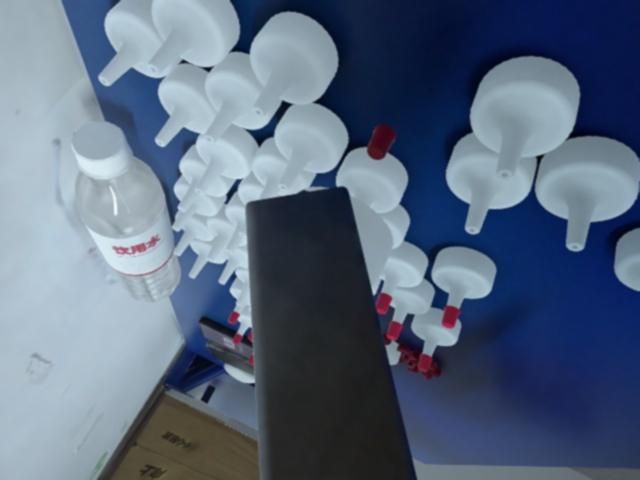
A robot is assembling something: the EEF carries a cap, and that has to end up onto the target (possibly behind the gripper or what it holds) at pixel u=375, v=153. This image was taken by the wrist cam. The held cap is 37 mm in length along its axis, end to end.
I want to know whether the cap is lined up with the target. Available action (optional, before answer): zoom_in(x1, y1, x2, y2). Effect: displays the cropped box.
zoom_in(240, 80, 440, 280)
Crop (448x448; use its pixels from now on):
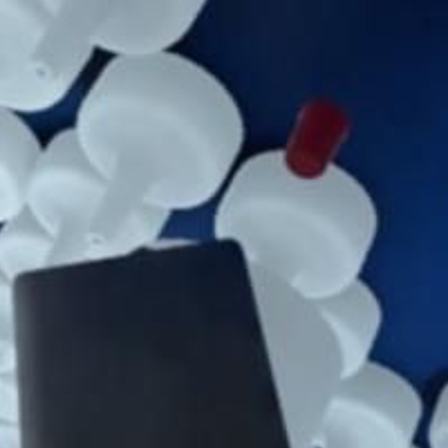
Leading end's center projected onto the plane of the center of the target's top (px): (311, 149)
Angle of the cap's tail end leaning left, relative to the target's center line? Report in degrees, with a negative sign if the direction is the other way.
3
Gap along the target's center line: 33.5 mm
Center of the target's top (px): (303, 165)
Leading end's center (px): (227, 324)
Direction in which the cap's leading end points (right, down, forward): [0.44, -0.78, 0.45]
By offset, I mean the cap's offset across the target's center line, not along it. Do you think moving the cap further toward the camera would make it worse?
Yes
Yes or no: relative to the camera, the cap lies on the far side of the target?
No
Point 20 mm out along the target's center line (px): (256, 263)
